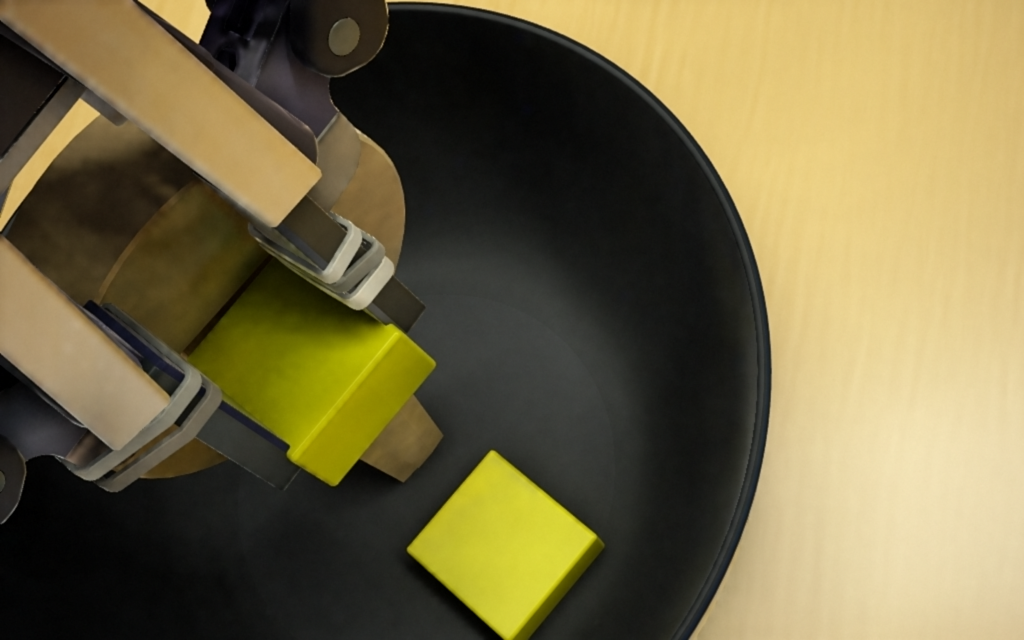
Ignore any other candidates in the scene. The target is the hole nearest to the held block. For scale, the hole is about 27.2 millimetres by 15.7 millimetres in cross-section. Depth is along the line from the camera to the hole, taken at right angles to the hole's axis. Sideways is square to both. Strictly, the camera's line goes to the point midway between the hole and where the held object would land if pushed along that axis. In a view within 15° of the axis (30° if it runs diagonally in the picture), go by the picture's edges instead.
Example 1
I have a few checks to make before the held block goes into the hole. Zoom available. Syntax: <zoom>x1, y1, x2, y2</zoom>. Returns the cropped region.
<zoom>120, 170, 430, 480</zoom>
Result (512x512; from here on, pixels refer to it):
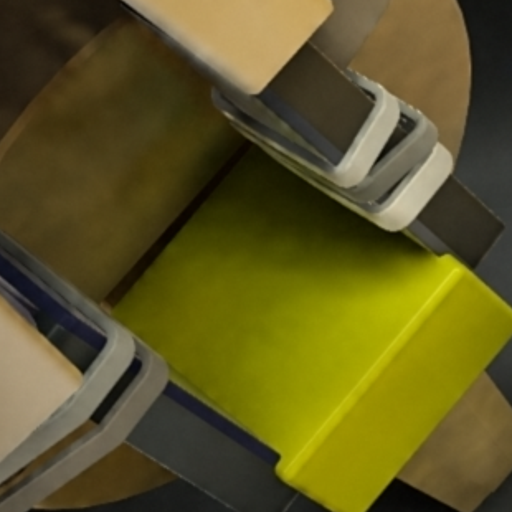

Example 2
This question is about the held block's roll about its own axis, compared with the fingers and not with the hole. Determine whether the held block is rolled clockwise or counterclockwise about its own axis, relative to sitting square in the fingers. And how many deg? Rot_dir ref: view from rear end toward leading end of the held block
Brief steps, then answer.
Across its leading end, its midline runs from [143, 340] to [310, 144]
Square in the fingers, that would run from [143, 340] to [310, 144]
So it's rolled about 0°
Final answer: 0°

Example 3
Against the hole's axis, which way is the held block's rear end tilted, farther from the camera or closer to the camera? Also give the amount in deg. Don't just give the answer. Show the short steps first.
If it were straight, the held block would be seen about 56° from end-on
It's seen about 51° from end-on
Its rear end leans 56 - 51 = 5° closer to the camera, so its leading end points farther from the camera
Final answer: closer, 5°

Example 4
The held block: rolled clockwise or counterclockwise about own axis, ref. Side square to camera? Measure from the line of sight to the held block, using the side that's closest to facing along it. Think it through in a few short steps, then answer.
Across its leading end, its midline runs from [143, 340] to [310, 144]
Square to the camera, that would run from [140, 338] to [312, 146]
So it's rolled about 2° counterclockwise
Final answer: counterclockwise

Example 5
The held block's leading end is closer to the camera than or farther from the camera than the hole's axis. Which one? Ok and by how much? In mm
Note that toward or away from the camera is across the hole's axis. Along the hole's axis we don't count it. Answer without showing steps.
closer, 1.5 mm

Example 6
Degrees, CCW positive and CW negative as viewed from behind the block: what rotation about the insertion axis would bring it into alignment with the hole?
-2°

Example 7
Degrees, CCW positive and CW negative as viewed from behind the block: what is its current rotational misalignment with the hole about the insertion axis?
2°
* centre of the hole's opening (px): [220, 234]
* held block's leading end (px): [227, 241]
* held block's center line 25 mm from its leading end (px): [379, 373]
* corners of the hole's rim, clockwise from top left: [276, 105], [336, 166], [167, 357], [96, 306]
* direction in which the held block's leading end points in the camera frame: [-0.69, -0.52, 0.51]
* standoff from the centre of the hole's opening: 2.2 mm
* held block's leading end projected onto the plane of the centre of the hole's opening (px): [213, 230]
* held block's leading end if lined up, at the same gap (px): [234, 246]
